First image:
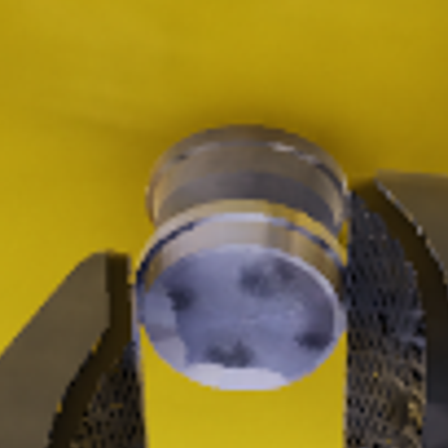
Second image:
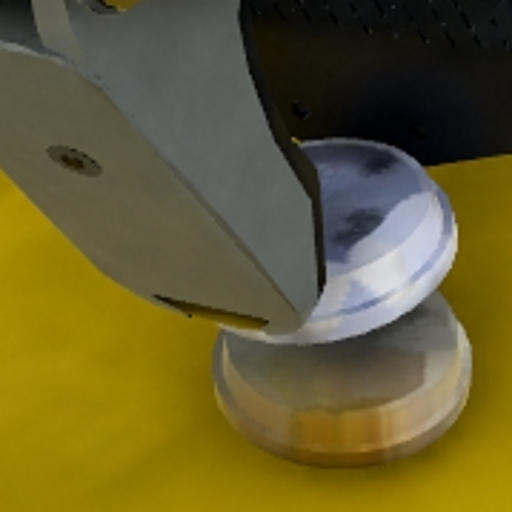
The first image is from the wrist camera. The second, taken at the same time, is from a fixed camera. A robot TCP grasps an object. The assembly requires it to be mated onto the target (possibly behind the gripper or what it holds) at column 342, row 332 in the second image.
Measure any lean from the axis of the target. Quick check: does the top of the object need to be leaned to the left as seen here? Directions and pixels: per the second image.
No.
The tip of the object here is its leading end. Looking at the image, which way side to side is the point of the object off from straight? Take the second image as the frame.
Right
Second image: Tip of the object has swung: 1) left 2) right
2
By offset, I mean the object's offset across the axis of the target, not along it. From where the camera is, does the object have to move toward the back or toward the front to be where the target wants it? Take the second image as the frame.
front
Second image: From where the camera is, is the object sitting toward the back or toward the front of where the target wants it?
back
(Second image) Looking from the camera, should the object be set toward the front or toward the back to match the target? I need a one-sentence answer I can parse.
It should be set toward the front.
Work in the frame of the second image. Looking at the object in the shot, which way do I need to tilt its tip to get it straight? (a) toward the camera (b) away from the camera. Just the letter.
b
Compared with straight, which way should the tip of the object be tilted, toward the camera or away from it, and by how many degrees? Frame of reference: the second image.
Away from the camera, 5.7°
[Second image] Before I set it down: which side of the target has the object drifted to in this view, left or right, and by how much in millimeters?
Left, 1 millimeter
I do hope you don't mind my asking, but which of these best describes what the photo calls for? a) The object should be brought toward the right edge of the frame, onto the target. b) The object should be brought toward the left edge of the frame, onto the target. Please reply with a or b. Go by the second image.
a
